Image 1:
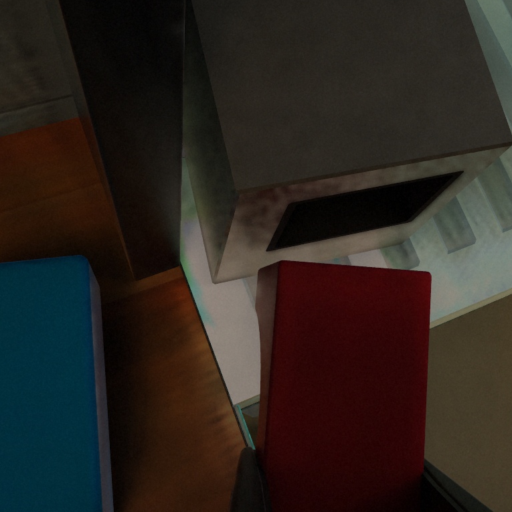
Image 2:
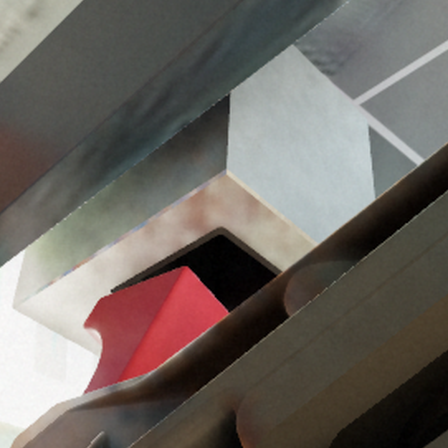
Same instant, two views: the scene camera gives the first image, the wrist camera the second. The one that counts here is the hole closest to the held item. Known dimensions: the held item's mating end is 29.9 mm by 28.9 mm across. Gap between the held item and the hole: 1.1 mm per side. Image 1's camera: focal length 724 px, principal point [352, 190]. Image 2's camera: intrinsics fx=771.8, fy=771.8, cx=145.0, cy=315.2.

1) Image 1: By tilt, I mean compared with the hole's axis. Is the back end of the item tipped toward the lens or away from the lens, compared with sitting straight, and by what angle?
Away from the lens, 5°
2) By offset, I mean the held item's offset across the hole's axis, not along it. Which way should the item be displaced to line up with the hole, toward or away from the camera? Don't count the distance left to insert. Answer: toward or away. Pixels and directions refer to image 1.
toward
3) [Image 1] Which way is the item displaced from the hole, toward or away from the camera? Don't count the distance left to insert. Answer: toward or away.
away
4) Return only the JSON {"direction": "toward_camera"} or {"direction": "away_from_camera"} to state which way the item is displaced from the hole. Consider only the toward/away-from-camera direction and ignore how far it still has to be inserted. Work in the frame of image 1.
{"direction": "away_from_camera"}
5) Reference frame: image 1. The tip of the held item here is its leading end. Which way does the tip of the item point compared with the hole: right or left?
Right
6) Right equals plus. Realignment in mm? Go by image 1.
7 mm
